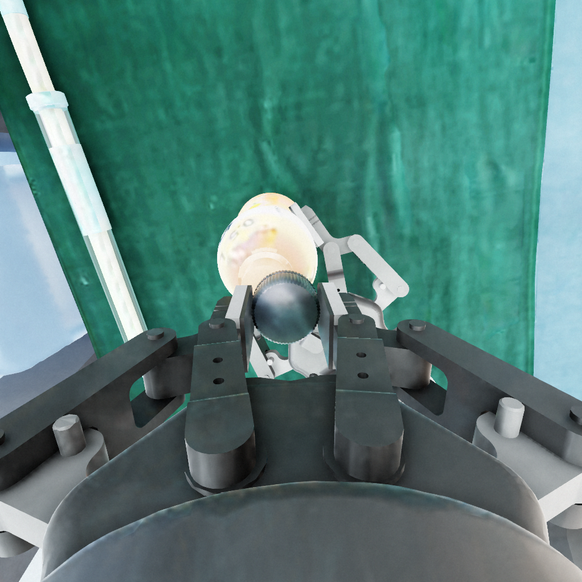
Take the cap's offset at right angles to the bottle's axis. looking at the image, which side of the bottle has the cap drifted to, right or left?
right

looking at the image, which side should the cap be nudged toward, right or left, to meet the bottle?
left

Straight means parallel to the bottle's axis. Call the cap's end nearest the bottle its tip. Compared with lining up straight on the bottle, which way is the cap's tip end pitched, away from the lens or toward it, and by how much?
Away from the lens, 4°

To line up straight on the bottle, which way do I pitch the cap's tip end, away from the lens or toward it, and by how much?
Toward the lens, 4°
